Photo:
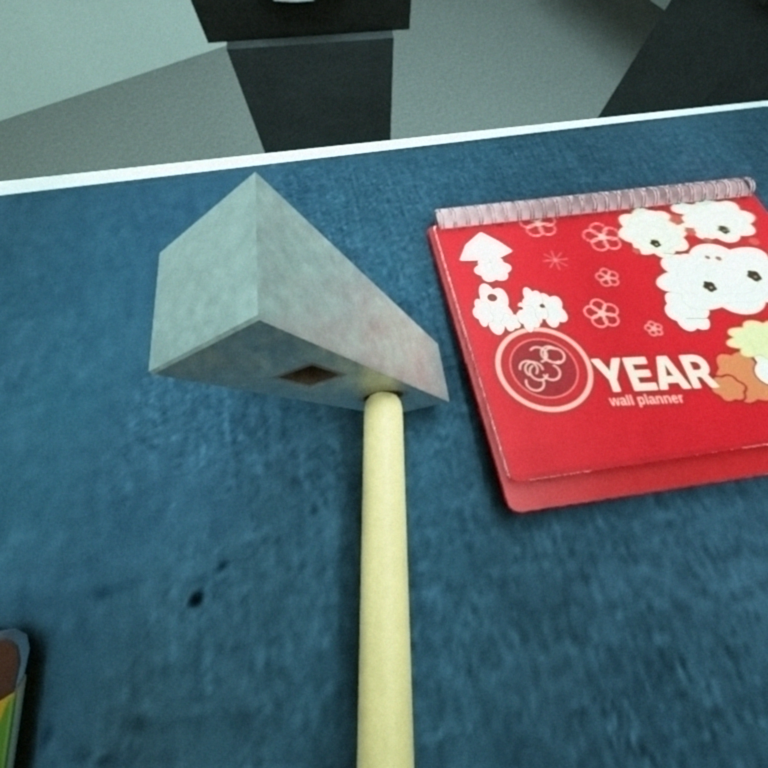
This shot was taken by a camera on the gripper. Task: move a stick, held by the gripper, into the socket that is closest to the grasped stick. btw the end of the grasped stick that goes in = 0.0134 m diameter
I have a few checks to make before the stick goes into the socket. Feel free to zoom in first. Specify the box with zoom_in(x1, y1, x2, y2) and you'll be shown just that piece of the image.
zoom_in(260, 350, 480, 570)
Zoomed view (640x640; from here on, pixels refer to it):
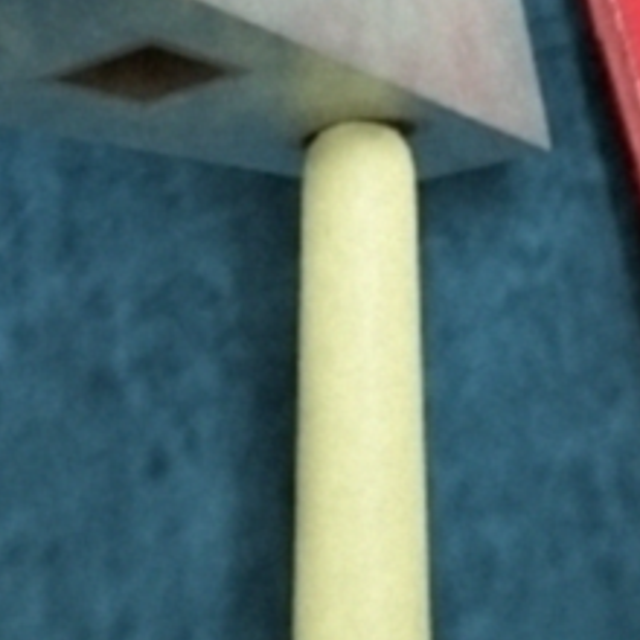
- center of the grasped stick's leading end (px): [358, 125]
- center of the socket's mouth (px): [358, 135]
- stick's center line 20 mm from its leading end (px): [359, 293]
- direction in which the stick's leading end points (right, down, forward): [-0.01, -0.96, 0.27]
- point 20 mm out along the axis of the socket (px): [380, 293]
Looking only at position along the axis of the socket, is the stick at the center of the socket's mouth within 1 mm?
yes
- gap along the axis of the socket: 0.1 mm
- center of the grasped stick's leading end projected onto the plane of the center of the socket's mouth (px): [358, 124]
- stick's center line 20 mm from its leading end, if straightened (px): [381, 291]
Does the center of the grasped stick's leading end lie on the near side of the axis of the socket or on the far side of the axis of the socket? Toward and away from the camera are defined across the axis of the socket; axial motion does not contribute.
near side
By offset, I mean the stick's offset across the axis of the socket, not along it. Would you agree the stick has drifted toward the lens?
Yes
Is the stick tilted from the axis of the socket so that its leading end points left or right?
right
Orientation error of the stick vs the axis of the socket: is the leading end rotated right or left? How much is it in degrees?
right, 7°
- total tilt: 7°
